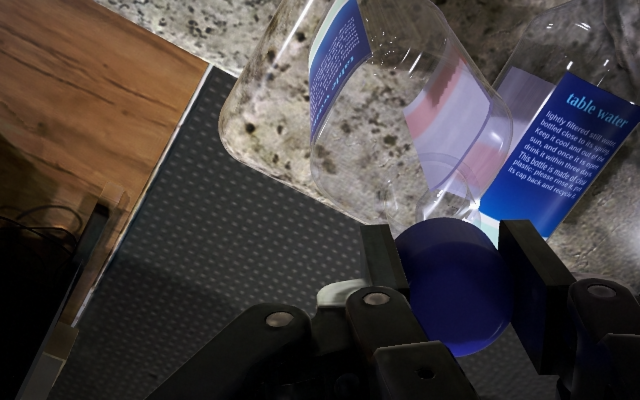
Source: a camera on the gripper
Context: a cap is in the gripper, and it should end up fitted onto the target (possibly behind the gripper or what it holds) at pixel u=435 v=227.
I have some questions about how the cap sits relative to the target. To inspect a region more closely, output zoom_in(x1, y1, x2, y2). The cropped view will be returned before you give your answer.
zoom_in(270, 110, 500, 340)
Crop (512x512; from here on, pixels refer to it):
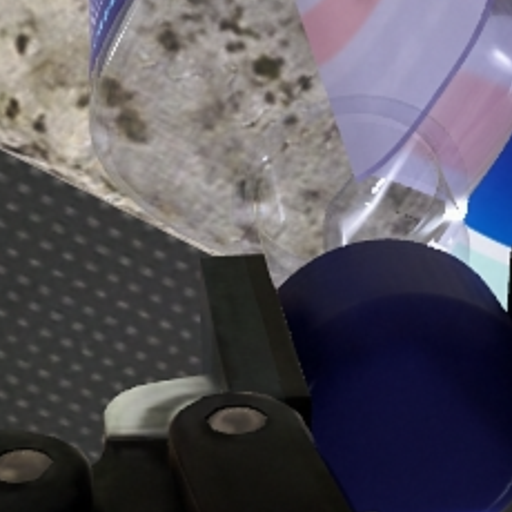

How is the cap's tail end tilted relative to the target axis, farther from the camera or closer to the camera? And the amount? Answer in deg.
12.3 deg closer

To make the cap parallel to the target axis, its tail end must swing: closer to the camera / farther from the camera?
farther

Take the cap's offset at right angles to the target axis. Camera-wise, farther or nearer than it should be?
Farther

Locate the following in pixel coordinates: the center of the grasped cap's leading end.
(378, 360)

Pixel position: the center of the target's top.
(368, 261)

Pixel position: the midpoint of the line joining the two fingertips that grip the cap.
(382, 324)

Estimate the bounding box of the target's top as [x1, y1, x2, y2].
[267, 174, 470, 342]

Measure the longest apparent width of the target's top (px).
204

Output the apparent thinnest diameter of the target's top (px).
164

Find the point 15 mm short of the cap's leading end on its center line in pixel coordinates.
(404, 419)

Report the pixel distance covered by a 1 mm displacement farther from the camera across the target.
6.5

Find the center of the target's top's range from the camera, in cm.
18.1 cm

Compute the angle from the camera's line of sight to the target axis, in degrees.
35.7

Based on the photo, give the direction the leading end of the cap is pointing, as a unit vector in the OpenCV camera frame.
[-0.02, -0.32, 0.95]

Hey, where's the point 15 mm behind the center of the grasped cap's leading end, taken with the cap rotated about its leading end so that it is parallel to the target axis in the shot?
(403, 445)

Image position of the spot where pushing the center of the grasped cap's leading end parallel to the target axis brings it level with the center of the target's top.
(358, 295)
